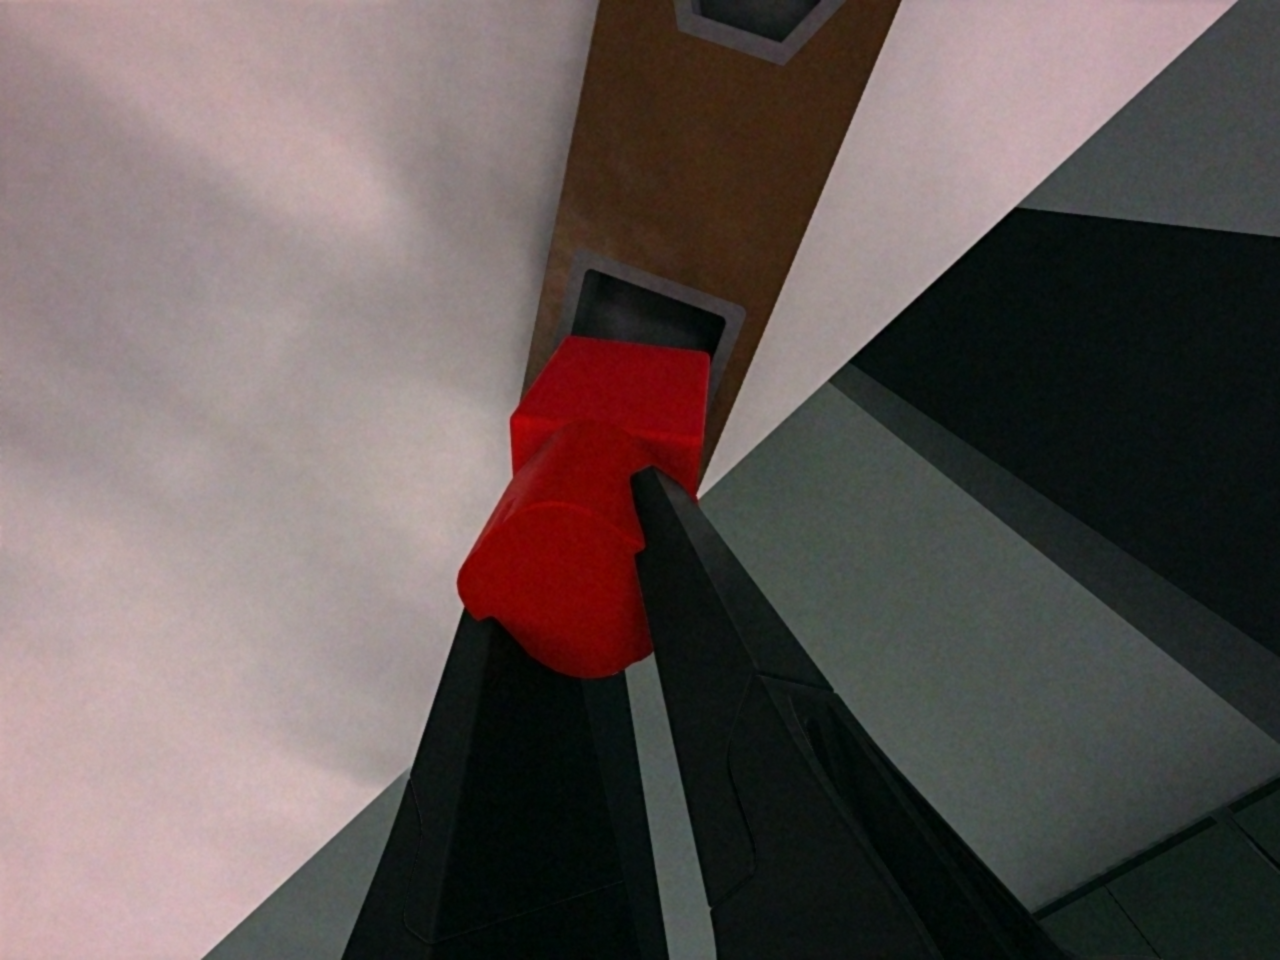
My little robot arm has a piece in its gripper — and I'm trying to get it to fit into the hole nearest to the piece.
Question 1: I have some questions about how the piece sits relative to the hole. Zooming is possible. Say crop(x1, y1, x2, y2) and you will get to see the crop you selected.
crop(370, 260, 850, 740)
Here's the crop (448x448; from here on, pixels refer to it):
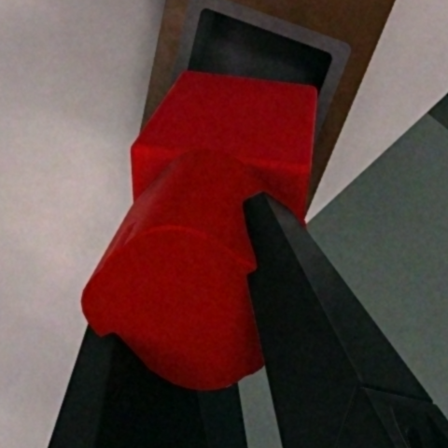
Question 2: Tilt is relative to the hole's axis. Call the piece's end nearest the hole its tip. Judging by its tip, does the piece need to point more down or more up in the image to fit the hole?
down
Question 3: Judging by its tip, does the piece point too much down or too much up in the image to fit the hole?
up
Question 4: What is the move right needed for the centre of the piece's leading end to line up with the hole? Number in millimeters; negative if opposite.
-0.4
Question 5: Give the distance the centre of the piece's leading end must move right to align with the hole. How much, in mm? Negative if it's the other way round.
-0.4
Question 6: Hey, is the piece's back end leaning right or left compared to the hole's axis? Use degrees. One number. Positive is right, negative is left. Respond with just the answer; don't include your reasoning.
+6
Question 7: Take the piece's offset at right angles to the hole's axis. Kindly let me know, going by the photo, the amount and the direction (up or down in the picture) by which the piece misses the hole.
Down, 9.2 mm
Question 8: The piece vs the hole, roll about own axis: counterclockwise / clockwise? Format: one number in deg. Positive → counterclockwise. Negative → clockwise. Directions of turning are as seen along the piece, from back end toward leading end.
+12
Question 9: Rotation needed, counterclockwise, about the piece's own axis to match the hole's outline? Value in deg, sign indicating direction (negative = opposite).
-12
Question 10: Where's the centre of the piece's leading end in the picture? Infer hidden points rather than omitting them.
(244, 139)
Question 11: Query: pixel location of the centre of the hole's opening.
(248, 94)
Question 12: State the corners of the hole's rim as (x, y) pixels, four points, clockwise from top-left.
(201, 6), (334, 54), (289, 173), (173, 129)
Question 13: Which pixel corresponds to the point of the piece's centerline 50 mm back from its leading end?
(200, 279)
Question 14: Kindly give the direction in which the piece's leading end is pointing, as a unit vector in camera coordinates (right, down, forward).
[0.13, -0.55, 0.83]
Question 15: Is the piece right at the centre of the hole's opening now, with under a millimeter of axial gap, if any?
No
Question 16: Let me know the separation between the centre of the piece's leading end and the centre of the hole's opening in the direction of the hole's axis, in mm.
5.5 mm
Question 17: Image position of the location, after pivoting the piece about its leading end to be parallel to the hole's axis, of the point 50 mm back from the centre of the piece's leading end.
(168, 256)
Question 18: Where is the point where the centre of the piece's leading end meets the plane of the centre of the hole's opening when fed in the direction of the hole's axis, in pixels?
(249, 131)
